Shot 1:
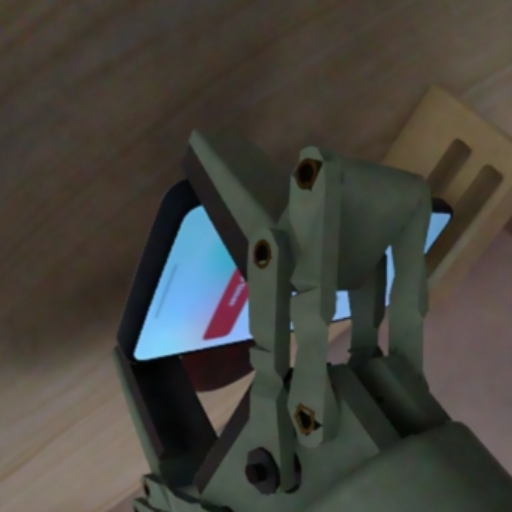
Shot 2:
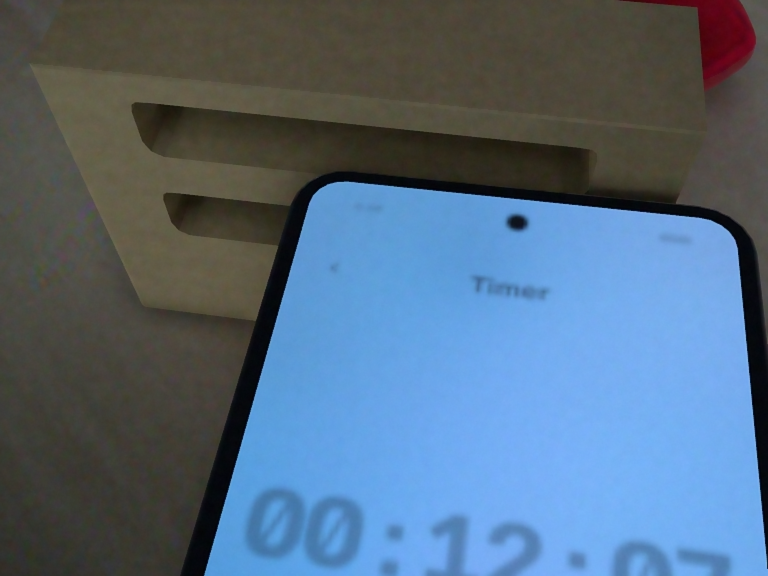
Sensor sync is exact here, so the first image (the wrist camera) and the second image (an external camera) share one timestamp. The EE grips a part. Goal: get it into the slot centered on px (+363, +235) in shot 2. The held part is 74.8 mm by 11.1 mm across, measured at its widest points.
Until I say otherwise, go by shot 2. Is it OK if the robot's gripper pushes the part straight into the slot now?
Not yet. Shift the part 27 mm left and 17 mm away from the camera. Then push it straight in.
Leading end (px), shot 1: (415, 256)
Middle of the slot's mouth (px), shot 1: (425, 199)
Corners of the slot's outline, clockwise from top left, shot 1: (456, 135), (473, 150), (395, 259), (381, 244)
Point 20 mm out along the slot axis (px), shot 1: (404, 197)
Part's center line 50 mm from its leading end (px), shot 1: (359, 262)
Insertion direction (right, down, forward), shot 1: [0.60, -0.01, 0.80]
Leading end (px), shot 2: (517, 203)
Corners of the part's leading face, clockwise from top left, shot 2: (323, 163), (729, 204), (711, 243), (328, 203)
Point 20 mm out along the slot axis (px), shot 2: (345, 325)
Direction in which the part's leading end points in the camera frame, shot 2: [0.16, -0.81, 0.56]
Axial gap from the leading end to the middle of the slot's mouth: 1 mm
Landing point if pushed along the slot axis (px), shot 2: (518, 197)
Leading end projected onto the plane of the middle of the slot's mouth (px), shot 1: (416, 256)
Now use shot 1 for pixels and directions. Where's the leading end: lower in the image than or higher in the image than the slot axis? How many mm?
Lower, 31 mm
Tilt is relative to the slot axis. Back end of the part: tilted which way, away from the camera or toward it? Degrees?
Toward the camera, 2°
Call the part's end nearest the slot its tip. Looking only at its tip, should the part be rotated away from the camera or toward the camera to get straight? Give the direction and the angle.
Toward the camera, 2°
